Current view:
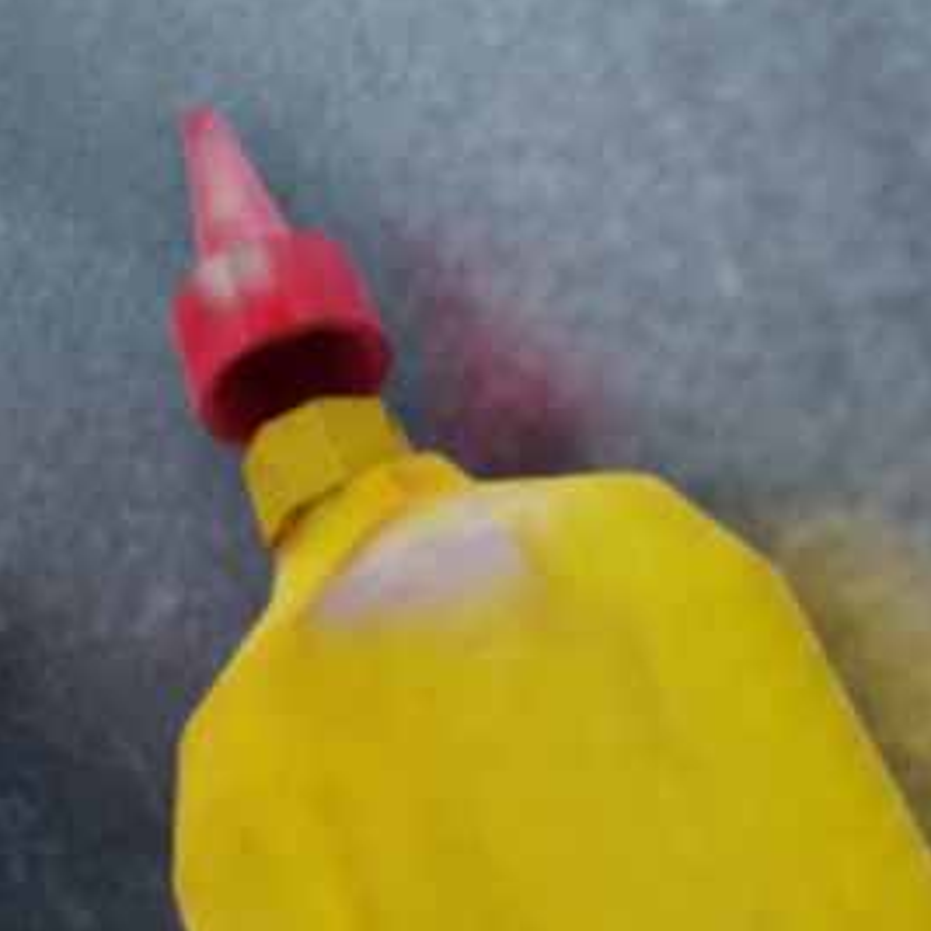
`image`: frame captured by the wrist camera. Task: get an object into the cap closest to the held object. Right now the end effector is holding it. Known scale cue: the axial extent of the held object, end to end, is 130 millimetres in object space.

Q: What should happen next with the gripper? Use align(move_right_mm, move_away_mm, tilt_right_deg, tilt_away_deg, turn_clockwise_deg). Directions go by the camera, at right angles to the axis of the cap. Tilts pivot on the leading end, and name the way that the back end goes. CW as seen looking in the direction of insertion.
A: align(-0.4, -2.0, 1, 1, 0)
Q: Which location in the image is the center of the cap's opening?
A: (295, 385)
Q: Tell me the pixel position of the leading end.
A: (322, 445)
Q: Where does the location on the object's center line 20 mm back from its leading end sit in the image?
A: (389, 630)
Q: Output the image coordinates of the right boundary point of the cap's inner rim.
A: (380, 355)
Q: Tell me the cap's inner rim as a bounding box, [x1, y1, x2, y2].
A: [209, 328, 380, 438]
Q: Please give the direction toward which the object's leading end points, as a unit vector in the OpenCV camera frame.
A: [-0.33, -0.66, 0.68]
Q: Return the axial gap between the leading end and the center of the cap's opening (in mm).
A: 5.9
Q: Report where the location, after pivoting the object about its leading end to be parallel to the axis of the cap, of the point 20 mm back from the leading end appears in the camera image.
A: (393, 631)
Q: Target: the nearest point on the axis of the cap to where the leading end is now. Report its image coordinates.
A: (314, 436)
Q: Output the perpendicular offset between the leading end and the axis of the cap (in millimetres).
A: 2.0
